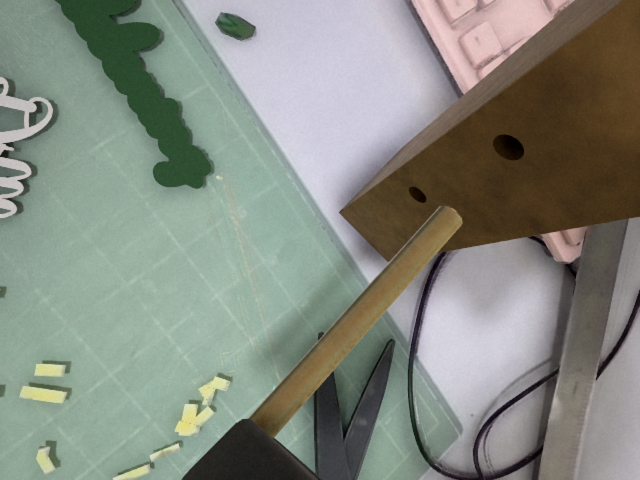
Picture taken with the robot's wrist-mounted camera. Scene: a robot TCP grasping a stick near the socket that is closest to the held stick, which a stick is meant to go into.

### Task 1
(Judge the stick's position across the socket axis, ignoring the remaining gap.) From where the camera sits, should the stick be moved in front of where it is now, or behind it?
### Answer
behind
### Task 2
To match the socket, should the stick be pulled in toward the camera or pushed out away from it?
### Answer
Pushed out
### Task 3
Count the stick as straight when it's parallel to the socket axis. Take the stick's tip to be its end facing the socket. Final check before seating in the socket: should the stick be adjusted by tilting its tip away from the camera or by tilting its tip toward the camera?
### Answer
It should be adjusted by tilting its tip 4.4° away from the camera.
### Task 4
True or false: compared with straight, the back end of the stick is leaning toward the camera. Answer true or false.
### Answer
false
